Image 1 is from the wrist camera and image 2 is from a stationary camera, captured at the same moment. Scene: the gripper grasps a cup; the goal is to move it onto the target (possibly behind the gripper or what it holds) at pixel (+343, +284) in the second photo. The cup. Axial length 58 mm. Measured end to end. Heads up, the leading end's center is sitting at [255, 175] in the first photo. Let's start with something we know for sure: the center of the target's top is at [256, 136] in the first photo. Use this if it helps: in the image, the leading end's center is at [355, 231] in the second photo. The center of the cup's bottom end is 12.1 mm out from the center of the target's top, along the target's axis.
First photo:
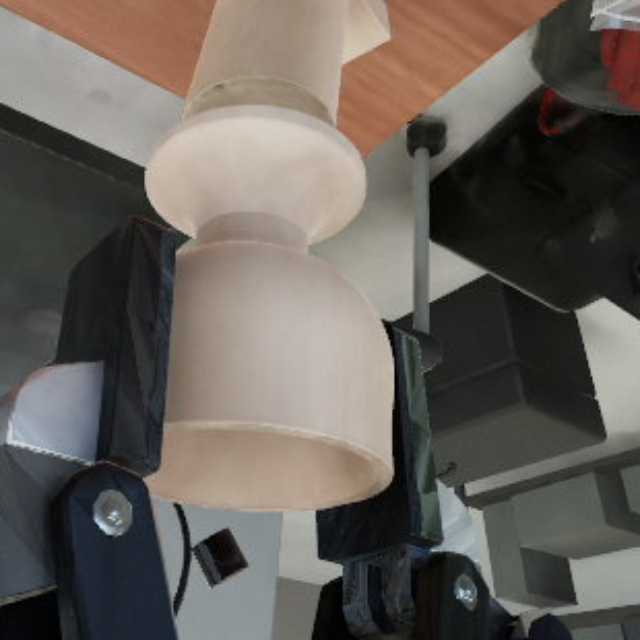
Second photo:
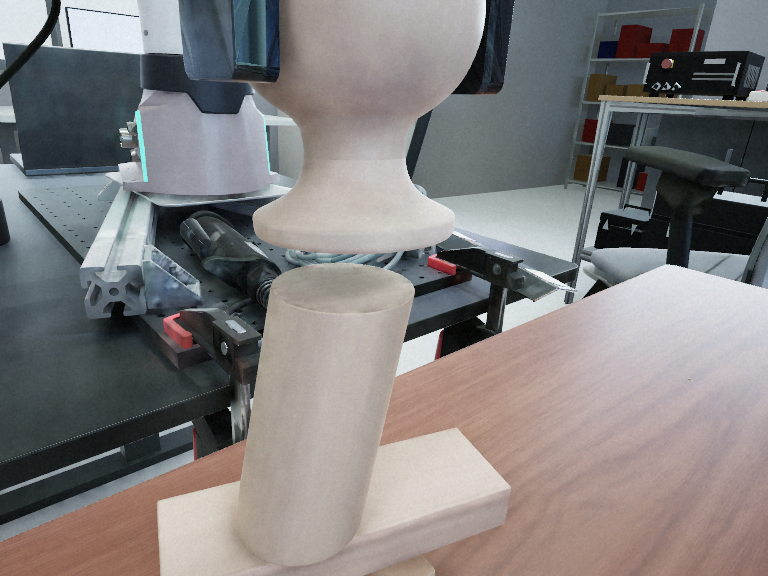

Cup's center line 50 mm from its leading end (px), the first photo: [242, 428]
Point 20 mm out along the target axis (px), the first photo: [255, 215]
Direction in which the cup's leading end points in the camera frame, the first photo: [0.06, -0.86, 0.50]
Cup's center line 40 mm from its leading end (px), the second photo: [353, 20]
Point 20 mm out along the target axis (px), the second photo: [345, 193]
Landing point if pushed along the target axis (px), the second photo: [353, 285]
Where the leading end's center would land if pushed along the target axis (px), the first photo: [255, 128]
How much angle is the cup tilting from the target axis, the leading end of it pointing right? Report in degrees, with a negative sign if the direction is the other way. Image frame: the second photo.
2
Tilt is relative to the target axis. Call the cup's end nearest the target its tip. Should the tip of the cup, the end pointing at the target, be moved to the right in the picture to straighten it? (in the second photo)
No
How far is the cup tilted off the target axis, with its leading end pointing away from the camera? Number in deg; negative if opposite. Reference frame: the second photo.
-3
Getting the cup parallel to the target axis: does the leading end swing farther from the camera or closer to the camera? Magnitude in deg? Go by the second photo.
Farther, 3 deg
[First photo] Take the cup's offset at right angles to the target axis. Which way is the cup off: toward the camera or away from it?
Toward the camera, 2.2 mm.
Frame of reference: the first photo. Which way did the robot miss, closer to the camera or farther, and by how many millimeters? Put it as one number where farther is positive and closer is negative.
-2.2 mm
